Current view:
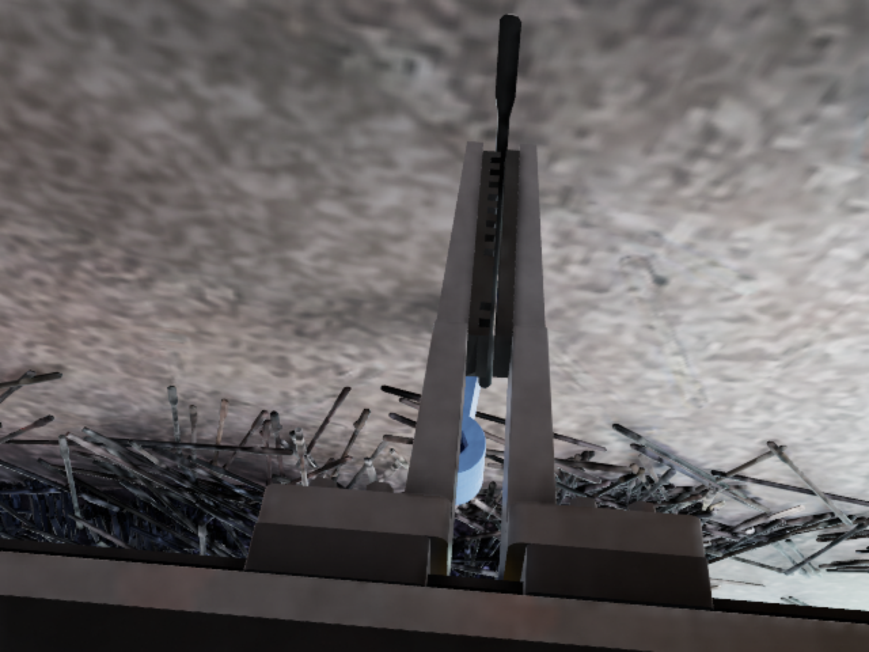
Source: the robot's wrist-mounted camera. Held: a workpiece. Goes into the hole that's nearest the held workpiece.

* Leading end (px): (484, 386)
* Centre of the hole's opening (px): (452, 442)
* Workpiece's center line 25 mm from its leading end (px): (488, 331)
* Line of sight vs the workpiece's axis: 36 degrees
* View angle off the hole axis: 21 degrees
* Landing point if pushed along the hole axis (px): (482, 415)

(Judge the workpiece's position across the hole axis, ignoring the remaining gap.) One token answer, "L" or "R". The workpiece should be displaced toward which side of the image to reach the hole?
L

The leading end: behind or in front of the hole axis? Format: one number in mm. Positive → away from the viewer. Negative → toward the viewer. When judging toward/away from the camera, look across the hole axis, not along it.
9.4

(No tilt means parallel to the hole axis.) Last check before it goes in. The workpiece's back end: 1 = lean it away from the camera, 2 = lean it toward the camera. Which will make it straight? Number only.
2
